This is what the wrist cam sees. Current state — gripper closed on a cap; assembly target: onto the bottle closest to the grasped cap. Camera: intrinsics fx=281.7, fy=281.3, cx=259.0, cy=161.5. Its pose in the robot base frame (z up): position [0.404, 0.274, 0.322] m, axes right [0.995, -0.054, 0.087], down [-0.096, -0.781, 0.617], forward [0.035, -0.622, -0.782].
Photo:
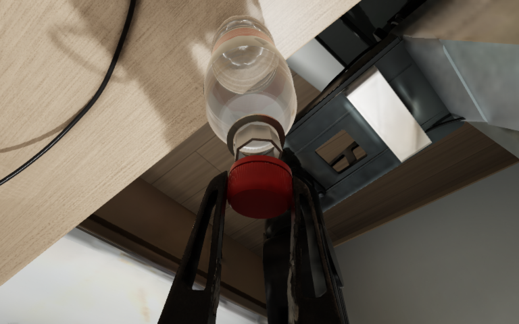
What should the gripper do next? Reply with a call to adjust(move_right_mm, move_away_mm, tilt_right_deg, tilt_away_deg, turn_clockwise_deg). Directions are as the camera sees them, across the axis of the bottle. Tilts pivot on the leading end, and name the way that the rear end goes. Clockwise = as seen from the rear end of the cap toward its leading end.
adjust(0.1, -1.9, 9, -12, 0)

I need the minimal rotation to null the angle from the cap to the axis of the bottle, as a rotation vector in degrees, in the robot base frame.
[-12, 9, 0]

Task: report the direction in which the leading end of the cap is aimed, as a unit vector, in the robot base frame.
[0.15, 0.21, -0.97]

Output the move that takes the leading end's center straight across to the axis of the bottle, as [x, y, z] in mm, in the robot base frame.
[0.0, 1.9, 0.0]

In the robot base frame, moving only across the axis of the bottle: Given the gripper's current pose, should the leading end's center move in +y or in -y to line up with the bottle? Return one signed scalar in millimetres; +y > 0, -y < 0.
1.9

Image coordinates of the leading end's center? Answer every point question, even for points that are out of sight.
[260, 175]

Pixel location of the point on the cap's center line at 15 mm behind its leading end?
[259, 201]

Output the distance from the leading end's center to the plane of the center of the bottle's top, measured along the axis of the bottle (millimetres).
11.8 mm

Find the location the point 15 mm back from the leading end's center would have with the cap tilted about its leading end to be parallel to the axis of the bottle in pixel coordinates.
[263, 196]

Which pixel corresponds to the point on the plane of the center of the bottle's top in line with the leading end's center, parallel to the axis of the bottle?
[258, 160]
